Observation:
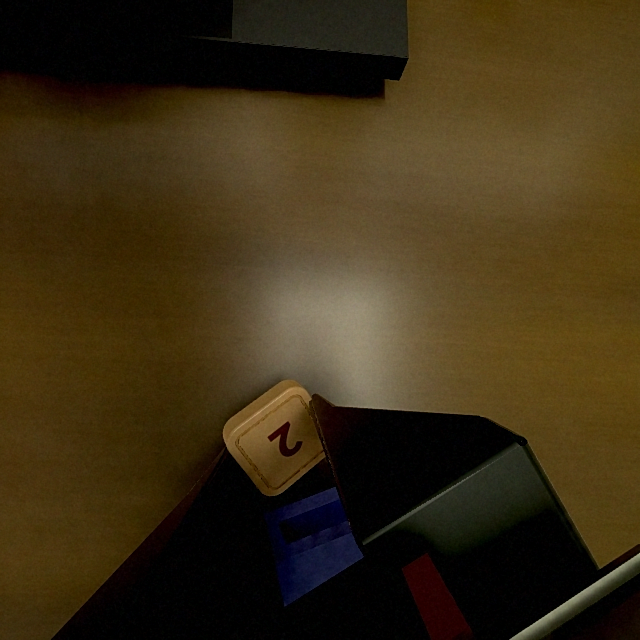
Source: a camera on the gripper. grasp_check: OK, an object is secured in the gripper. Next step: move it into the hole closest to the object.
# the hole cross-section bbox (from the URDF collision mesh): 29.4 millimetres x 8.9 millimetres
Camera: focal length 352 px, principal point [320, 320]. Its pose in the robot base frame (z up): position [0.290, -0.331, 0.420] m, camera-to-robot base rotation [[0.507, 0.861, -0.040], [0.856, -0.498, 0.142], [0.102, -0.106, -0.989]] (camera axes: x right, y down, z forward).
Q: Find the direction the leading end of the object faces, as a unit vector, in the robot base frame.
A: [0.92, 0.03, -0.39]

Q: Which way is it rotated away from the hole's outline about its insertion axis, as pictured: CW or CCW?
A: CCW

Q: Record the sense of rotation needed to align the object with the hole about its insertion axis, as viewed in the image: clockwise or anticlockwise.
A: clockwise

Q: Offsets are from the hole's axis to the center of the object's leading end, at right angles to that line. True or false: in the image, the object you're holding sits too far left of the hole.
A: True

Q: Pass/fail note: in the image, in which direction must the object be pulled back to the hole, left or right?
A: Right

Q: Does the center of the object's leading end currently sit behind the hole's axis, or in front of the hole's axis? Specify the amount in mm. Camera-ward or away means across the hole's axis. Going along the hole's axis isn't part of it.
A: Behind, 8.3 mm

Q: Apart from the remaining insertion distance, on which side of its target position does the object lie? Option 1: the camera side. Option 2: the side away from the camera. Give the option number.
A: 2

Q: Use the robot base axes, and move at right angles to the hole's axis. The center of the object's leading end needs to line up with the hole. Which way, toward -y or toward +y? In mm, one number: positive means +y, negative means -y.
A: +1.5

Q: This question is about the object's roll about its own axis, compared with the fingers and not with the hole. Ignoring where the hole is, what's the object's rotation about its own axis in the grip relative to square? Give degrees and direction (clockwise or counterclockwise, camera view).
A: 13° counterclockwise

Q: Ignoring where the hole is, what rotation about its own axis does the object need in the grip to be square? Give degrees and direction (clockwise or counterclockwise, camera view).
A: 13° clockwise

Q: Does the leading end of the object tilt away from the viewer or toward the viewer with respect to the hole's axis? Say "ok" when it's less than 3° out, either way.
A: ok

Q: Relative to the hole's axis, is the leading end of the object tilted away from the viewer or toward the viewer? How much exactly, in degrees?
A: Away, 1°
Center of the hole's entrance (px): [324, 516]
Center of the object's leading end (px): [302, 467]
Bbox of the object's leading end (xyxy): [267, 437, 336, 500]
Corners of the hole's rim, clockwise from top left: [278, 522], [362, 490], [372, 510], [281, 546]
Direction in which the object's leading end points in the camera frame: [0.45, 0.82, 0.35]
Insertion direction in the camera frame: [0.24, 0.92, 0.30]
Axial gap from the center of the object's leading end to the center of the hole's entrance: 13.9 mm
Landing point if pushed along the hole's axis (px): [312, 500]
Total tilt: 14°
